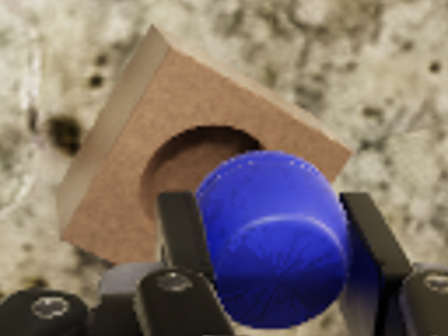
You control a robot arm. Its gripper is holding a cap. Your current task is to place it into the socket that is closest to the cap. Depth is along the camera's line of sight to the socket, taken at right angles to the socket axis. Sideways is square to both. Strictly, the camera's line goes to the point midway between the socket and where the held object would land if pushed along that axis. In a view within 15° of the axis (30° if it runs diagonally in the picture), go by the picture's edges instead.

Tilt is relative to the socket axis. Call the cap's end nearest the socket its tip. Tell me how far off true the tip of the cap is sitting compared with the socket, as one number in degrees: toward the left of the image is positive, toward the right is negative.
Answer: -10°

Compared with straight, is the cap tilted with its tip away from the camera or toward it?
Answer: It's tilted with its tip toward the camera.

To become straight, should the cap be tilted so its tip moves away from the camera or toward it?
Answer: It should be tilted so its tip moves away from the camera.

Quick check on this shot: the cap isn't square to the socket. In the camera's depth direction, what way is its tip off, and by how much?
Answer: Toward the camera, 5°

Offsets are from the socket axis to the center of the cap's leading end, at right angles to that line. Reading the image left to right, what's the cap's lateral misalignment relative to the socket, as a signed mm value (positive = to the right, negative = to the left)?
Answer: +7.3 mm

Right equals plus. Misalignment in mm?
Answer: 7.3 mm

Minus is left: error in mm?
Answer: 7.3 mm
